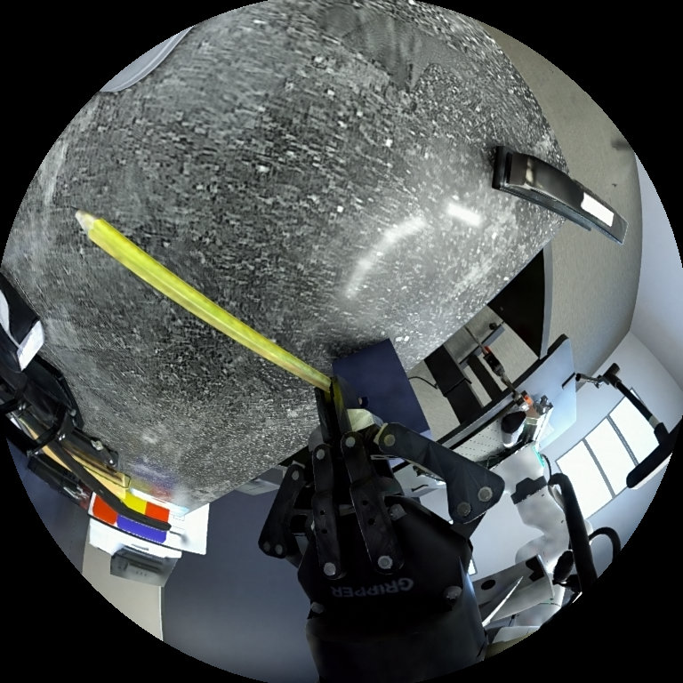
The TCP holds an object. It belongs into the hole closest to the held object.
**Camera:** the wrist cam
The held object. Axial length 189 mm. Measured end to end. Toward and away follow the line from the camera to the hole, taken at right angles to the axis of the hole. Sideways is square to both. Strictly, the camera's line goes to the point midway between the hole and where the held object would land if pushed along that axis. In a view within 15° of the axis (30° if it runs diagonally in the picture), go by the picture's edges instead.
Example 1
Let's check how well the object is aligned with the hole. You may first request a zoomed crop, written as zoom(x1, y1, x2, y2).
zoom(300, 350, 400, 450)
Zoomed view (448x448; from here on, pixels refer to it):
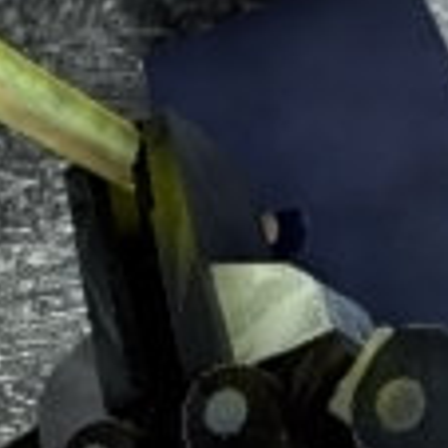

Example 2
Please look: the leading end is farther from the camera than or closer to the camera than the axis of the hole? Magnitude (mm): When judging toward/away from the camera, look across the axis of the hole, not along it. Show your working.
Leading end at (262, 232), hole at (278, 232)
Gap along the axis ≈ 4.1 mm
Pushed straight in, it lands at (271, 245)
Its miss has a component of 5.6 px closer to the camera
Scale that way ≈ 4.81 px/mm
Offset = 5.6 / 4.81 = 1.2 mm
Answer: 1.2 mm closer

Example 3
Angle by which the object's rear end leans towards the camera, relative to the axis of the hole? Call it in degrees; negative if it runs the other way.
9

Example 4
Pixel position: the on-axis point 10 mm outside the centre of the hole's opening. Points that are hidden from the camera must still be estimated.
(256, 200)

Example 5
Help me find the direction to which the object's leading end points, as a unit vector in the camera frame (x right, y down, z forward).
[0.52, 0.45, 0.72]

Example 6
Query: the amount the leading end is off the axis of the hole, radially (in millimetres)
2.4
